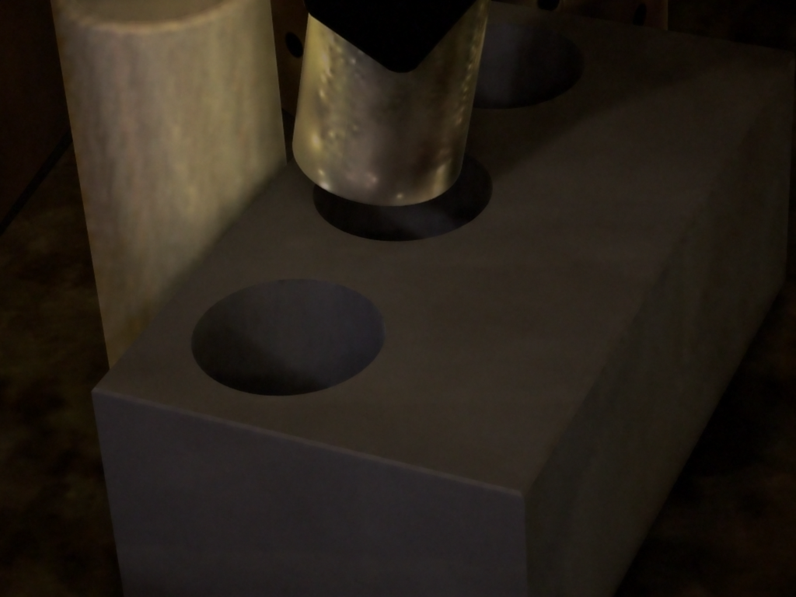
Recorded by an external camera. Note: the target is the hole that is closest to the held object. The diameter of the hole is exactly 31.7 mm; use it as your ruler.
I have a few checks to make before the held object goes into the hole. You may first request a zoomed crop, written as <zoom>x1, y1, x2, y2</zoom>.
<zoom>210, 20, 560, 370</zoom>
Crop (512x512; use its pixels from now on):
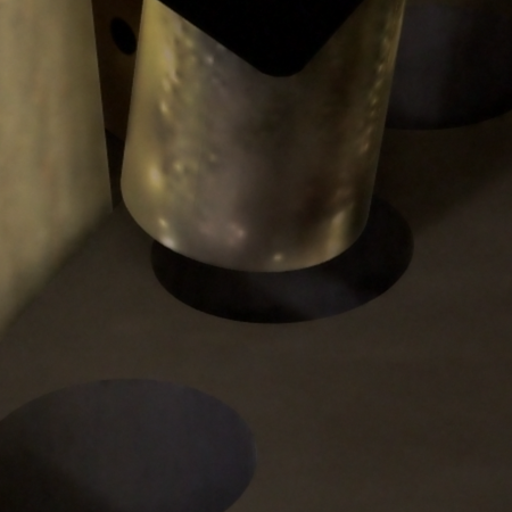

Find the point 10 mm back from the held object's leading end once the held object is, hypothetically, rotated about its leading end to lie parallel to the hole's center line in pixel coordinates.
(239, 128)

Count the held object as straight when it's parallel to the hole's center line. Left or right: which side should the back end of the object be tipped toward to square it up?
Left

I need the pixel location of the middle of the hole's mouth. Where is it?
(282, 248)

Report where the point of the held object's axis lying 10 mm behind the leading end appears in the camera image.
(254, 131)

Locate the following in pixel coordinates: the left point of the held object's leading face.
(119, 190)

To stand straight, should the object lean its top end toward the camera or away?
away

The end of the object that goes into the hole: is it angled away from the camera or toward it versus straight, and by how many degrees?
Away from the camera, 3°

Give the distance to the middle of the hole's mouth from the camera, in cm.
43.7 cm

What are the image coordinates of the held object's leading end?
(244, 200)

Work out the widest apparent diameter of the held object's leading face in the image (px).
248 px

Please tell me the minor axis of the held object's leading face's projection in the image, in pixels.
141 px

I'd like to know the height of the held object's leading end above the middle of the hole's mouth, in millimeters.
7.0 mm

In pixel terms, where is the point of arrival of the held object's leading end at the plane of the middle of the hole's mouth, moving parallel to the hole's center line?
(247, 249)

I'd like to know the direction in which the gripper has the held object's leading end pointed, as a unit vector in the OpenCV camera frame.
[-0.13, 0.78, 0.61]

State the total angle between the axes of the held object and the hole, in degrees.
11°
